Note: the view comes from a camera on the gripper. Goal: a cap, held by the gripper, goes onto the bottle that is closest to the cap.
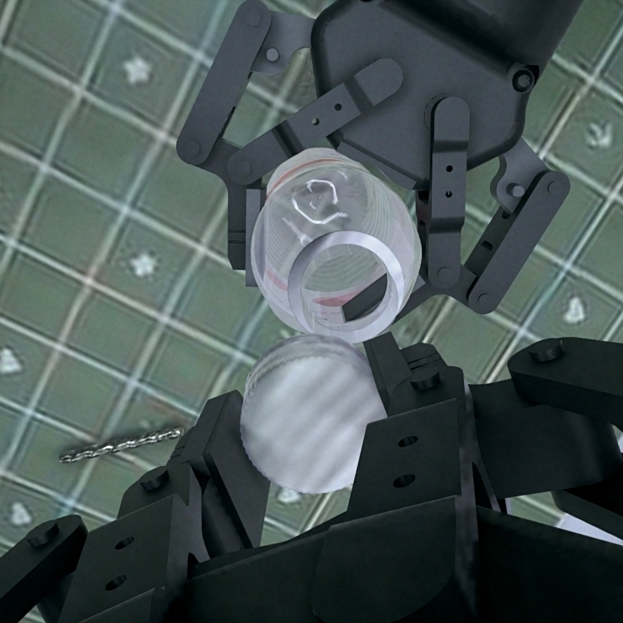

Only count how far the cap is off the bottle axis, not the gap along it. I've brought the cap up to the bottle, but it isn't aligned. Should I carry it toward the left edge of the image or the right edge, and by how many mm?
The right edge, 13.0 mm
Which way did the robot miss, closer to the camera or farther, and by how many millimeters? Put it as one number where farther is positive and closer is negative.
+12.2 mm
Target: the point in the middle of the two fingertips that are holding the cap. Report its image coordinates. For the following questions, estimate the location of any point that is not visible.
[316, 413]
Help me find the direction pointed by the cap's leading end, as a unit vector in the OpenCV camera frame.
[-0.03, -0.28, 0.96]
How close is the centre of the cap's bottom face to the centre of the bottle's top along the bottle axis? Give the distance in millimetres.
43.6 mm
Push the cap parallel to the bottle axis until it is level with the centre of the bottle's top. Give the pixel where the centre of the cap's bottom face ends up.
[308, 336]
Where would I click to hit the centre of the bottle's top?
[346, 288]
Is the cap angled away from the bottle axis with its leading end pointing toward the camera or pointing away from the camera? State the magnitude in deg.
0 degrees
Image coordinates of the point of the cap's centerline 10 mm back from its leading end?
[314, 416]
